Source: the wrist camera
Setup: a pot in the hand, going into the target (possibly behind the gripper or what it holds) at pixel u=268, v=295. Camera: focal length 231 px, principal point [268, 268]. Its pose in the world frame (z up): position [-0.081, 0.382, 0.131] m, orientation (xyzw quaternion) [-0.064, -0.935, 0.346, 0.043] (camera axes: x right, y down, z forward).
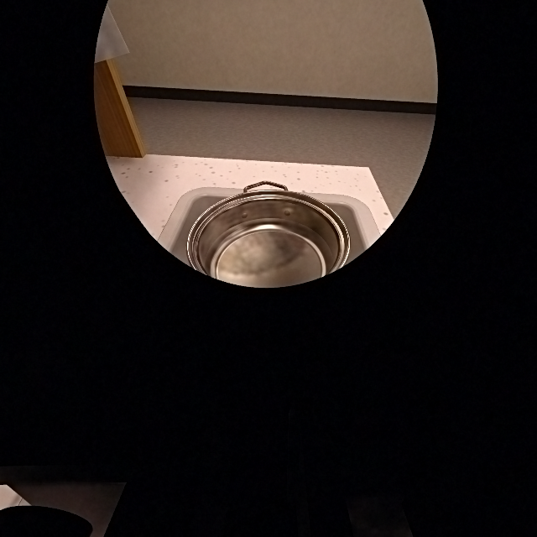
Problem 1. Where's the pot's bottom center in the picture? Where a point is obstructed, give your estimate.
[269, 265]
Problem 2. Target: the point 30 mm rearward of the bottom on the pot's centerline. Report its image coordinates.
[267, 233]
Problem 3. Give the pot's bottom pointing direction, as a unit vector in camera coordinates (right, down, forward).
[0.03, 0.65, 0.76]
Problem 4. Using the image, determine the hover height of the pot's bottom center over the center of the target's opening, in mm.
3.7 mm
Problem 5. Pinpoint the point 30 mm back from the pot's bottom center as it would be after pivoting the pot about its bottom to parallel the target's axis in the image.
[270, 233]
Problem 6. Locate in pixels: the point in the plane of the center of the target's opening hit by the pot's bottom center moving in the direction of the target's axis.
[268, 268]
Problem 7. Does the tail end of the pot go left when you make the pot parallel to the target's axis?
No
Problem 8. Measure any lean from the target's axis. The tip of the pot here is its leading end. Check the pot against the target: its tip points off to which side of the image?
Right
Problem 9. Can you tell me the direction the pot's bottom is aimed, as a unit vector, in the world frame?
[-0.06, 0.01, -1.00]
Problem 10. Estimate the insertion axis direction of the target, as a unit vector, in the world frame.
[0.00, 0.00, -1.00]
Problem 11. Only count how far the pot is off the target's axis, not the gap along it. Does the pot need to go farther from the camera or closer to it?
Closer to the camera, by 23.7 mm.
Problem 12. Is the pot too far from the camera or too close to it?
Too far from the camera, by 23.7 mm.
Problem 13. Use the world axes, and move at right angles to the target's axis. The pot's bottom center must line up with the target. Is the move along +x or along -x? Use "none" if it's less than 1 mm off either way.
+x
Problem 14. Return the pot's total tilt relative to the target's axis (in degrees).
3°
